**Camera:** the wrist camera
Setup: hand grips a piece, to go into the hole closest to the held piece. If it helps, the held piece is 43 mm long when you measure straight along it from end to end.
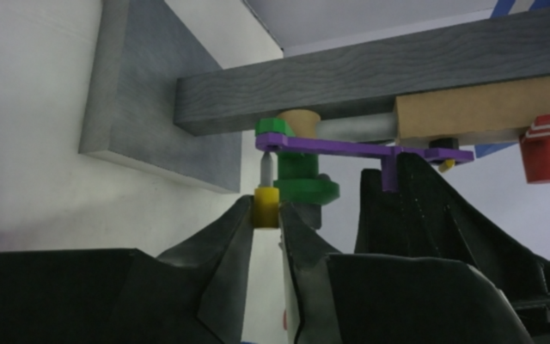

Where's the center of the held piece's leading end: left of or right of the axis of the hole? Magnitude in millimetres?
3 mm left
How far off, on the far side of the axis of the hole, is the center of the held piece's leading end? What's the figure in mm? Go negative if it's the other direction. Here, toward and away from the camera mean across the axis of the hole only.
1
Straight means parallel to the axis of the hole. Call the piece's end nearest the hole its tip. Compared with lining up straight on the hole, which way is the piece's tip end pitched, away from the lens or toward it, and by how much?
Away from the lens, 5°
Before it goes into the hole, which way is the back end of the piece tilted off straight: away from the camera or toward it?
The back end is tilted 5° toward the camera.
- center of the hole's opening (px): (271, 147)
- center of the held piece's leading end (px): (267, 151)
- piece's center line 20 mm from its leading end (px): (266, 186)
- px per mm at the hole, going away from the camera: 0.5
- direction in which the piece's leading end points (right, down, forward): [0.00, -0.96, 0.29]
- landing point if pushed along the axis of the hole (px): (267, 147)
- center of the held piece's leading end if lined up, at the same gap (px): (271, 151)
